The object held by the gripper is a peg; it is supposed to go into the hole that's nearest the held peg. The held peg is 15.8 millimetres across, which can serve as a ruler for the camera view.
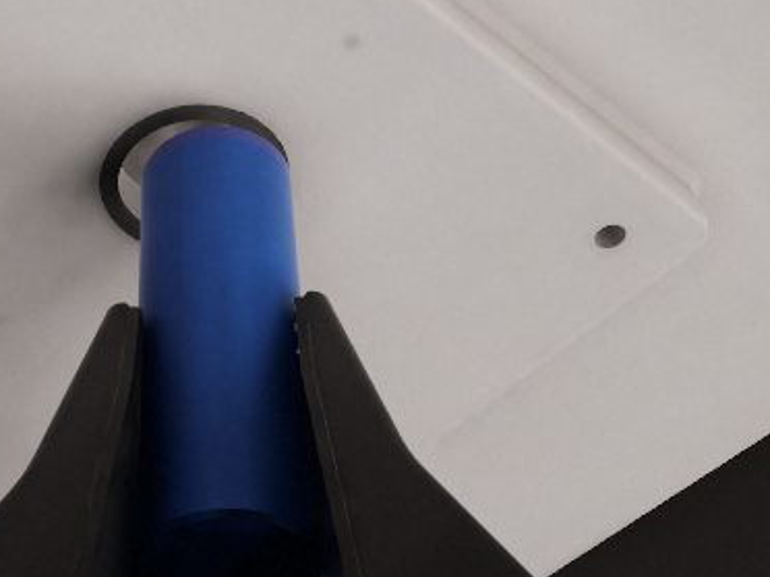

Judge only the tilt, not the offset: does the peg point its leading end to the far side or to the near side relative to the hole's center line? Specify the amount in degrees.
Near side, 1°
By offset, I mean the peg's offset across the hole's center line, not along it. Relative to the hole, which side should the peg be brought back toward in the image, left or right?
Left
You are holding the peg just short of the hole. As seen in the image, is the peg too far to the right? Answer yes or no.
Yes
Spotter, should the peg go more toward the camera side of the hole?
No
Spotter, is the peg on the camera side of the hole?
Yes
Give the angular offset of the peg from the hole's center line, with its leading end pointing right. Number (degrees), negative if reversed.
4
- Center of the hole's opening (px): (194, 181)
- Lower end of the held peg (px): (216, 181)
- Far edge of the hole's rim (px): (202, 238)
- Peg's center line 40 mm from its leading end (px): (224, 482)
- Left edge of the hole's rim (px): (118, 191)
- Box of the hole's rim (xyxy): [118, 120, 270, 238]
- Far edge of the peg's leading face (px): (223, 235)
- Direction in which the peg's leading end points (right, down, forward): [-0.01, -0.68, 0.73]
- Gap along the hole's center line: 6.2 mm
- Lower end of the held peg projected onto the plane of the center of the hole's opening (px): (211, 144)
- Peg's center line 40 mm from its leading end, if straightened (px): (258, 475)
